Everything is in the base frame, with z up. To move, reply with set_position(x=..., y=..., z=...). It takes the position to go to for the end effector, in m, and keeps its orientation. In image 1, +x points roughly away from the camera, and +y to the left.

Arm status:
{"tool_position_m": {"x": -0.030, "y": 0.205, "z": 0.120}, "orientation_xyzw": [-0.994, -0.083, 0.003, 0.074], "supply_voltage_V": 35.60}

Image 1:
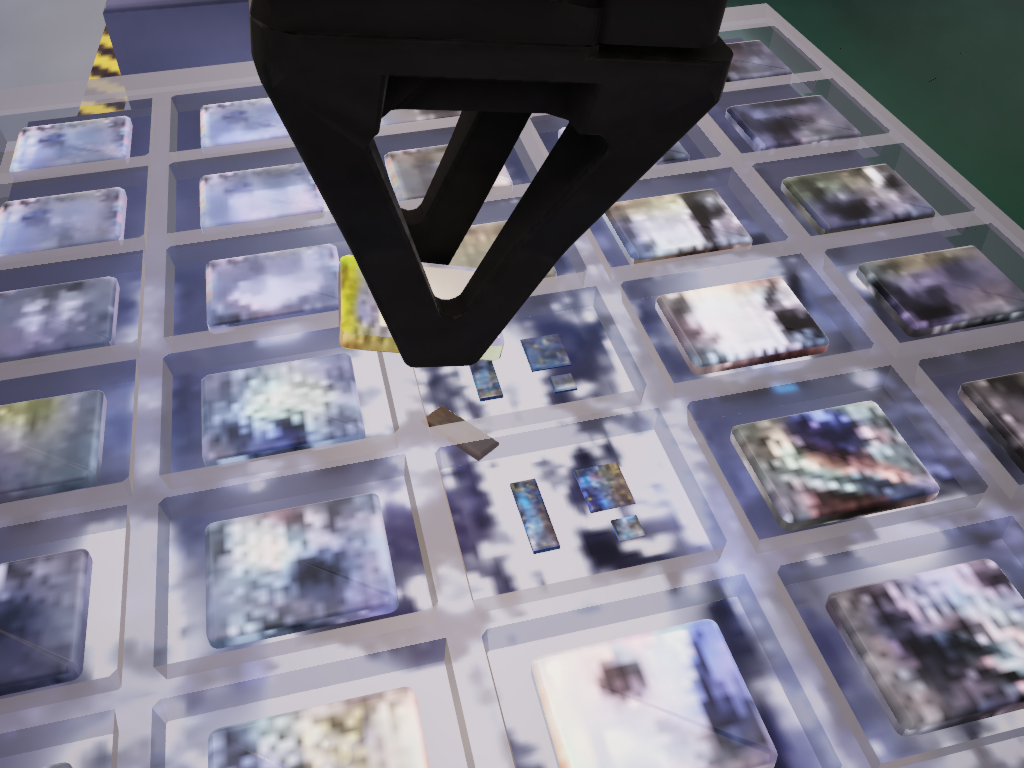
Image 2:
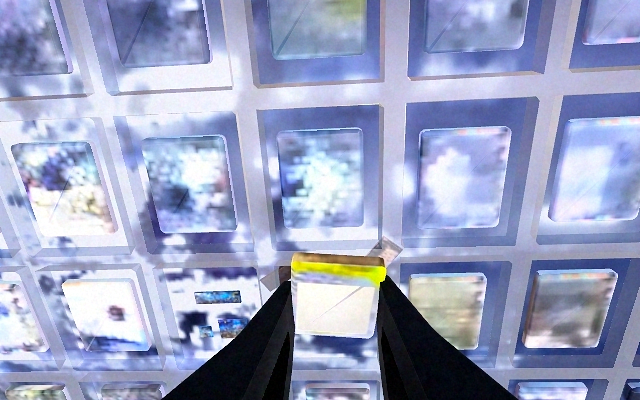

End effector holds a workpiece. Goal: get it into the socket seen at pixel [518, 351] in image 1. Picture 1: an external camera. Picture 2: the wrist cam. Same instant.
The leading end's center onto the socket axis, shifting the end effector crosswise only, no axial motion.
set_position(x=-0.029, y=0.184, z=0.120)

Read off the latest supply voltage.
35.60 V
